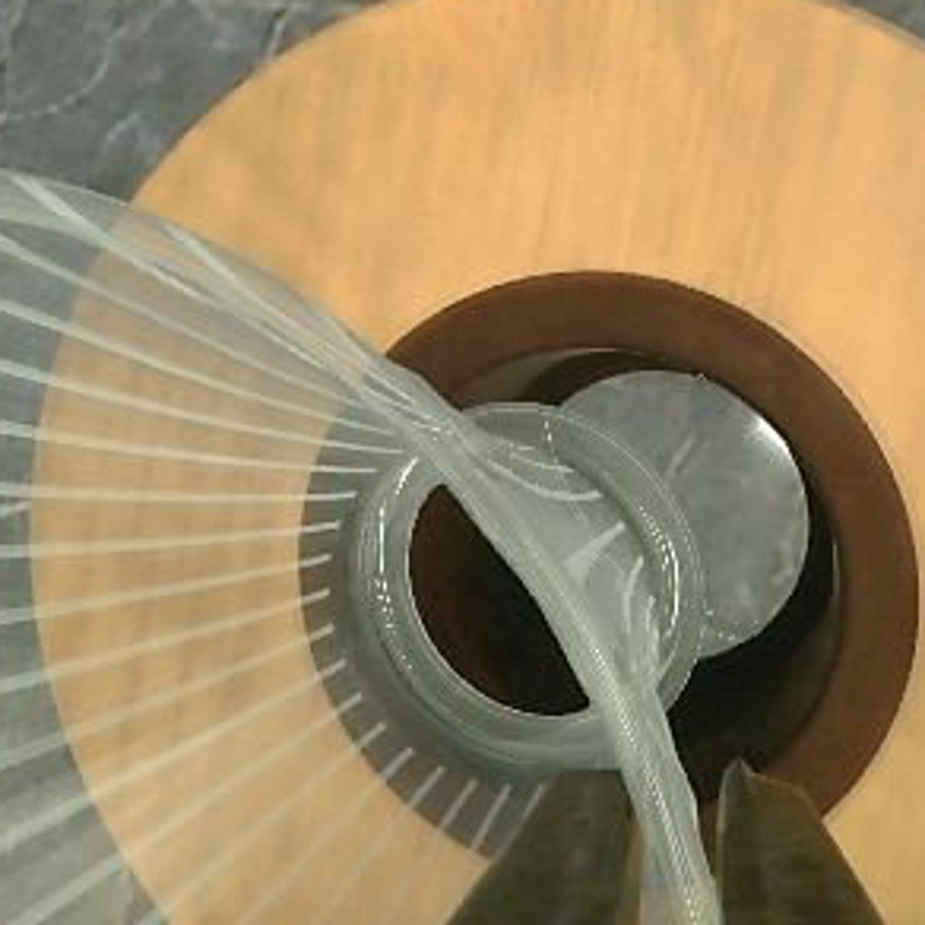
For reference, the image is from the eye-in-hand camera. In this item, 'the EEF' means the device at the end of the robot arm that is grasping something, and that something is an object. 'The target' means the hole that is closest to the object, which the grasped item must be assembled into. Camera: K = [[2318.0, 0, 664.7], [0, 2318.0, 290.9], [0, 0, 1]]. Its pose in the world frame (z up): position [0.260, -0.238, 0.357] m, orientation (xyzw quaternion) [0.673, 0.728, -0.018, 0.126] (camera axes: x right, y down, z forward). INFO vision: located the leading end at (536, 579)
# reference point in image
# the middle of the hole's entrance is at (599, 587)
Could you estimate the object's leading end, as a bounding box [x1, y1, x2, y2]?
[373, 400, 708, 754]

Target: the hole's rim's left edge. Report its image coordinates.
(368, 573)

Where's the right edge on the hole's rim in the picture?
(840, 601)

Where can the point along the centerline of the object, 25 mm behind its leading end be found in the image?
(406, 669)

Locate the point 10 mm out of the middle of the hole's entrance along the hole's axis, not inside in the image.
(574, 616)

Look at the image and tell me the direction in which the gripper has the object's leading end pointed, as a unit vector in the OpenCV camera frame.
[0.37, -0.18, 0.91]

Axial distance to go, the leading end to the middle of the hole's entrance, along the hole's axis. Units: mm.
13.5 mm

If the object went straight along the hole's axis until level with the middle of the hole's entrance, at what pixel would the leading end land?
(572, 542)

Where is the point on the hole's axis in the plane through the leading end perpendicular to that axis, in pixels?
(564, 627)

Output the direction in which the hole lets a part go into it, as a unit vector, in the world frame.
[0.00, 0.00, -1.00]

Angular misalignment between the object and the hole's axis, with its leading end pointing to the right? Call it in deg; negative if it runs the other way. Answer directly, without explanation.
9.9

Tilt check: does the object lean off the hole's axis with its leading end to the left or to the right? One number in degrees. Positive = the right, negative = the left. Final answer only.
9.9

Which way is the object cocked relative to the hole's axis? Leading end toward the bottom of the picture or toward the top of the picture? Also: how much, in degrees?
up, 2.4°

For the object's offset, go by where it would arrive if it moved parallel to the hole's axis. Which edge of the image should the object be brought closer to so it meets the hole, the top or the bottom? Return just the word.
bottom

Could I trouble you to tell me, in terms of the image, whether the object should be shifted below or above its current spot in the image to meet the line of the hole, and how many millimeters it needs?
Below, 4.3 mm

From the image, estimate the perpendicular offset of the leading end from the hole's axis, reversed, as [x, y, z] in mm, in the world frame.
[4.1, 2.9, 0.0]

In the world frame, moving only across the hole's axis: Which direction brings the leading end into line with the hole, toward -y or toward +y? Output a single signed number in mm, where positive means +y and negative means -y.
2.9

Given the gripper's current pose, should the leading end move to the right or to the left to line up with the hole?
right
